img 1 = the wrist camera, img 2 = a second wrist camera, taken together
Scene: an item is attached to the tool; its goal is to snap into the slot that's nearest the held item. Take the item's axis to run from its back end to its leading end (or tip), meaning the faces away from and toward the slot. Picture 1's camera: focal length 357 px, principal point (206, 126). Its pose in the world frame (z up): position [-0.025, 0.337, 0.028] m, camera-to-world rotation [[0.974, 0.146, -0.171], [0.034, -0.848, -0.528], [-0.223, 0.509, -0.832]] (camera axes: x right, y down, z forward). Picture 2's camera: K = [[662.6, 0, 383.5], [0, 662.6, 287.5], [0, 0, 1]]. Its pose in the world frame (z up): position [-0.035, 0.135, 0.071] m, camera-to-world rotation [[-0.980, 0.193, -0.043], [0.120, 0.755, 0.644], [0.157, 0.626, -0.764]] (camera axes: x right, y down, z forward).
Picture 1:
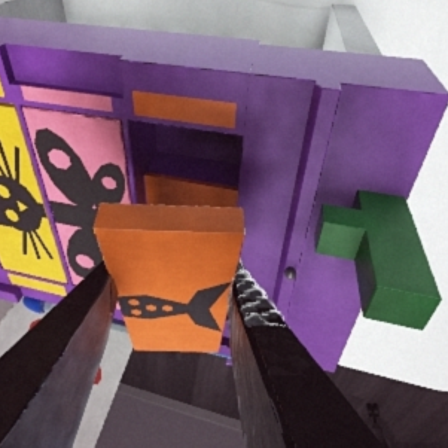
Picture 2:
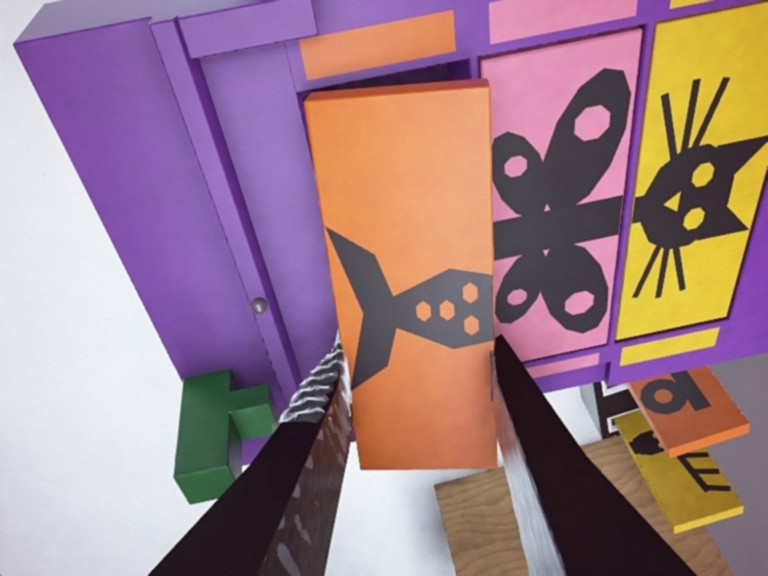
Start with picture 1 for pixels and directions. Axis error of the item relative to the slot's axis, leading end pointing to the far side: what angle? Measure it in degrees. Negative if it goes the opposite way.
-9
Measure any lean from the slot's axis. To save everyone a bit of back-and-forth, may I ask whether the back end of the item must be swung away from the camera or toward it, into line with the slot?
Toward
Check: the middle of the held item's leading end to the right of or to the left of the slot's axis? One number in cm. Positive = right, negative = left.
0.21
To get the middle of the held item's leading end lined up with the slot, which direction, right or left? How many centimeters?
0.21 cm left
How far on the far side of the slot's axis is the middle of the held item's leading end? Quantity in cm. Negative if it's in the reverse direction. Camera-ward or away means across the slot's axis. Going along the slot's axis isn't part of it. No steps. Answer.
0.26
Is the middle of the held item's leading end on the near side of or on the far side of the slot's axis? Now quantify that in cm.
0.26 cm to the far side
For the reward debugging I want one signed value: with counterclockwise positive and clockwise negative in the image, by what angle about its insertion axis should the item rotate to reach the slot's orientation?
3°
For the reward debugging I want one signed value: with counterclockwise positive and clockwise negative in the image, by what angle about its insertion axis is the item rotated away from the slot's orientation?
-3°
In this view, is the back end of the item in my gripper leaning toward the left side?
No
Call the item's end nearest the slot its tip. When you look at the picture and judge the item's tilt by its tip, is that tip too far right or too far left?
The tip is too far left.
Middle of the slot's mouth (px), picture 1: (185, 237)
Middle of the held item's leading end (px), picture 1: (175, 285)
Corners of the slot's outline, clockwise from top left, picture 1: (126, 119), (244, 135), (227, 322), (147, 303)
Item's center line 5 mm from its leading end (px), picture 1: (174, 301)
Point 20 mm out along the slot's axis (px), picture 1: (168, 286)
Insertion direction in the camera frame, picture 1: [0.22, -0.51, 0.83]
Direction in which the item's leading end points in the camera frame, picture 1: [0.01, -0.69, 0.73]
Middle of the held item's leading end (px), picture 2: (415, 295)
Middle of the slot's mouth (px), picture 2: (409, 259)
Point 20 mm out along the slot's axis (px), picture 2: (426, 312)
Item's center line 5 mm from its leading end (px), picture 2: (414, 306)
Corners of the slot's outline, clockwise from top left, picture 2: (295, 92), (470, 57), (486, 372), (367, 398)
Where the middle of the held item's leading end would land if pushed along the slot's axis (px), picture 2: (401, 250)
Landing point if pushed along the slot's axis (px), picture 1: (189, 244)
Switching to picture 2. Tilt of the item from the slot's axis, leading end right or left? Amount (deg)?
11 degrees right
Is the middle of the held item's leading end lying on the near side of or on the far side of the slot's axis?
Near side
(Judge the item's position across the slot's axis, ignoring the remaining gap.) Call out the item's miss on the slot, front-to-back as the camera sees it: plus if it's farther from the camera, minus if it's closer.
-3.2 mm
